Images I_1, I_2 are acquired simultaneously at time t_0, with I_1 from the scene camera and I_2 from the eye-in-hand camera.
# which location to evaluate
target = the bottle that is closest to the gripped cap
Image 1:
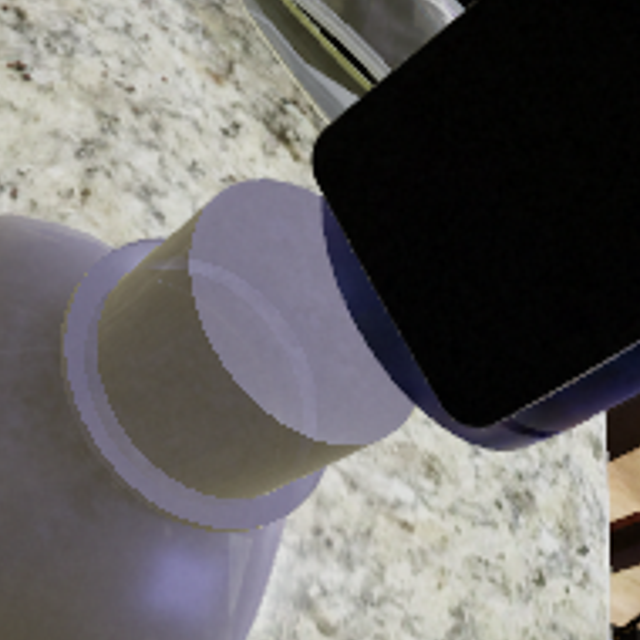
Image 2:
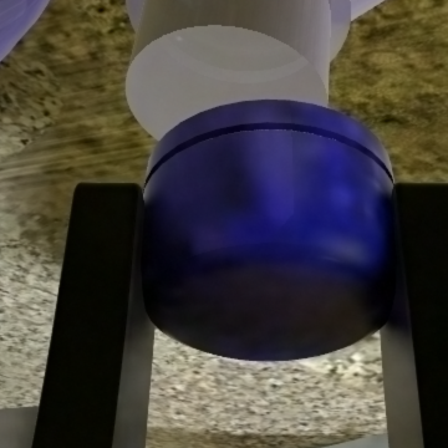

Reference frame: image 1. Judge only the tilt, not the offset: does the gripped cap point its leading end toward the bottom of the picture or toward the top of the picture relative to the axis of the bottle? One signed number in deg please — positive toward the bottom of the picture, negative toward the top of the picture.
-2

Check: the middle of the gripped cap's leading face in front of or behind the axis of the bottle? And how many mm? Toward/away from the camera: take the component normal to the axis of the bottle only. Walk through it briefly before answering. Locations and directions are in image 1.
Image 1: leading end at (451, 286), bottle at (316, 305)
Image 2: leading end at (269, 180), bottle at (226, 102)
Let g be the gap along the axis, d the offset away from image 1's camera, and s the offset downward in image 1
s ≈ 5.1 mm
In image 1 it looks 10.3 mm out along the axis: 0.76 g + 0.65 d - 0.03 s = 10.3
In image 2 it looks 6.7 mm across the axis (right is positive): 0.95 d + 0.32 s = 6.7
Solving: g = 9.2 mm, d = 5.3 mm
Answer: behind, 5.3 mm

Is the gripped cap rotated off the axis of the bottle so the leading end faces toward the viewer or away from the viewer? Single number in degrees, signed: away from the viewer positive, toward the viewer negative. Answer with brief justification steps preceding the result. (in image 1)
If it were straight, the gripped cap would be seen about 57° from end-on
It's seen about 62° from end-on
Its back end leans 62 - 57 = 5° away from the viewer, so its leading end points toward the viewer
Answer: -5

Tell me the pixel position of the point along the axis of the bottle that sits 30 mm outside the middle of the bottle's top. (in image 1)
(585, 111)

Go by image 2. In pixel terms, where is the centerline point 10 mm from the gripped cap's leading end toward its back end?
(270, 248)

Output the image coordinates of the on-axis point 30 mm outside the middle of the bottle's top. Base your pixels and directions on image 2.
(197, 308)

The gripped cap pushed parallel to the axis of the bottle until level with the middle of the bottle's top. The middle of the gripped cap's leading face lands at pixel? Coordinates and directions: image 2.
(274, 126)

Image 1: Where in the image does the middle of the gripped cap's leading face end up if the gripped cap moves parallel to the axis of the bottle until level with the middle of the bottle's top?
(381, 331)

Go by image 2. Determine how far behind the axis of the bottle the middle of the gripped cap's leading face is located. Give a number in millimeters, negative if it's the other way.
+3.4

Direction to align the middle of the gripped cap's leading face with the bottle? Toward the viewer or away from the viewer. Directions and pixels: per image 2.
toward
